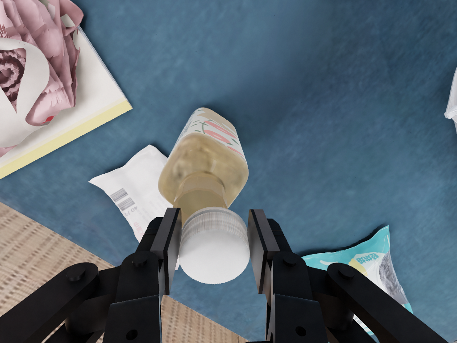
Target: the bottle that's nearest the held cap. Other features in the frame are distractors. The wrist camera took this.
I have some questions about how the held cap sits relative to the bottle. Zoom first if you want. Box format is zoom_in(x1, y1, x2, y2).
zoom_in(150, 170, 280, 300)
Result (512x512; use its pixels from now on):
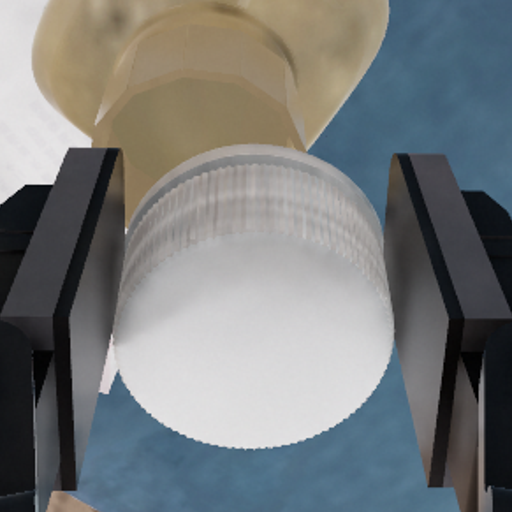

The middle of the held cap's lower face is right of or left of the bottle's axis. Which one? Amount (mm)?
8.9 mm right

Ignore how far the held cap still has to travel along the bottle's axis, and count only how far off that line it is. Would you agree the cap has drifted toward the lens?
No

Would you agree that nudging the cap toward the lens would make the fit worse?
No

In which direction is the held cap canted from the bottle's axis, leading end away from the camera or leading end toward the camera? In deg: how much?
1° away

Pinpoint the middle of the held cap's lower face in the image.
[254, 255]

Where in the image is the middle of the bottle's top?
[197, 165]

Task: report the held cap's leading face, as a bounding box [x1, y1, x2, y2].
[123, 143, 382, 357]

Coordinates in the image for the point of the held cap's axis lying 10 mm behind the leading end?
[254, 301]

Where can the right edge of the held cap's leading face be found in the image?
[383, 258]

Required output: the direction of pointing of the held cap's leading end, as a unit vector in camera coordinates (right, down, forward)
[-0.06, -0.37, 0.93]

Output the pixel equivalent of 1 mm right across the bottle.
6.8

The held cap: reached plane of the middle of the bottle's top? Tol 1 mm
No

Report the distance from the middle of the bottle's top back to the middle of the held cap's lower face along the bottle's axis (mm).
7.5

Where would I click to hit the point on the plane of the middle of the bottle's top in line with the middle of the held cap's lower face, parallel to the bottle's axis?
[254, 224]

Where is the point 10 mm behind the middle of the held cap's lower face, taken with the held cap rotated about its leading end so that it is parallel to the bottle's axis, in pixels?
[254, 303]
